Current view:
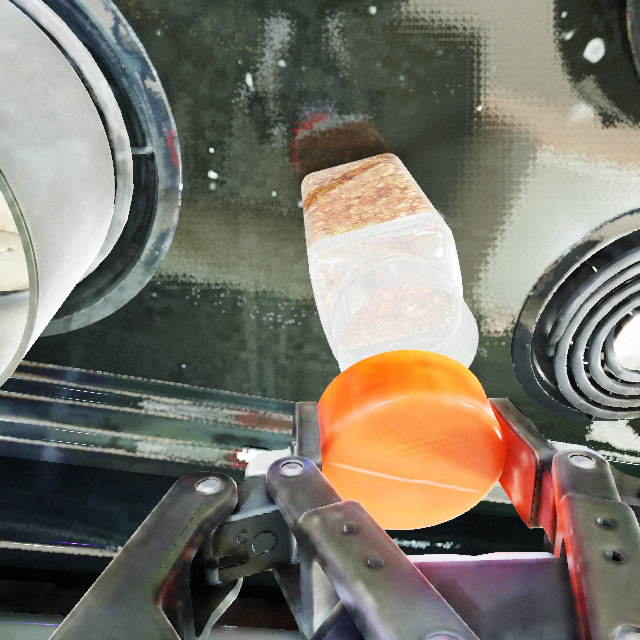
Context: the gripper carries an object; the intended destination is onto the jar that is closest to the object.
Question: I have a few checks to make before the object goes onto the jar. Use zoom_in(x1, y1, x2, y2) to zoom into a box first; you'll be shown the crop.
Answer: zoom_in(250, 230, 580, 560)
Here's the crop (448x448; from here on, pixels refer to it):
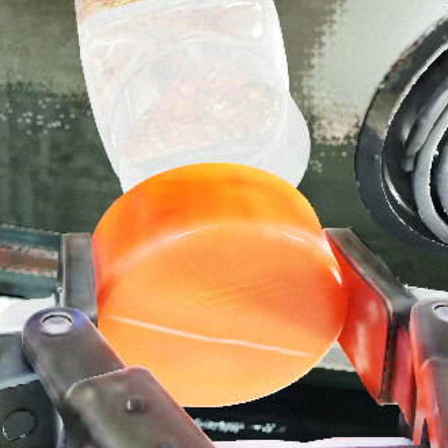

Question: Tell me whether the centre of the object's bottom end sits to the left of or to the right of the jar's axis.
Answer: left

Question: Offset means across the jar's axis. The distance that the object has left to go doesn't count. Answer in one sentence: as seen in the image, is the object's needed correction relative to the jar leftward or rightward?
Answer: Its needed correction is rightward.

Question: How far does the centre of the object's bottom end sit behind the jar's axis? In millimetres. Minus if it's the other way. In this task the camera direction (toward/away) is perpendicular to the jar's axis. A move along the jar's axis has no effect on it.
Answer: +8

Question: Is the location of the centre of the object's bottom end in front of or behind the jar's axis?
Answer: behind

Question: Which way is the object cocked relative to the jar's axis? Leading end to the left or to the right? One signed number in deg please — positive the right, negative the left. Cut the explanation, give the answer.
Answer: +1

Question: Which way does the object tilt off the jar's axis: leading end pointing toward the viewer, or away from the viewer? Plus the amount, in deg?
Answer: 1 degree away

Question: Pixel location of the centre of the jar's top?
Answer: (214, 162)

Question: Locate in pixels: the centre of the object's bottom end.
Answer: (203, 256)

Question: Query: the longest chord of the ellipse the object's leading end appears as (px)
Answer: 234

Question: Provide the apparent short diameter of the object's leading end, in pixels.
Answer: 174

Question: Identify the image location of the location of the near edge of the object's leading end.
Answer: (172, 166)

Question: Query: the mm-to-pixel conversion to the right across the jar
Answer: 3.9

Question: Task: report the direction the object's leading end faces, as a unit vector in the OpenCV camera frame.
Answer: [-0.04, -0.52, 0.85]

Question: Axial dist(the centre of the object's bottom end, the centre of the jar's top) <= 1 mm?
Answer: no

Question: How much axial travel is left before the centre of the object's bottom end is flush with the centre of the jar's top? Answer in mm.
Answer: 24 mm

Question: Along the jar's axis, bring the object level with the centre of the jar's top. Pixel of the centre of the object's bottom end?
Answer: (185, 195)

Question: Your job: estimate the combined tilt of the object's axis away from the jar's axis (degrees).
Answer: 2
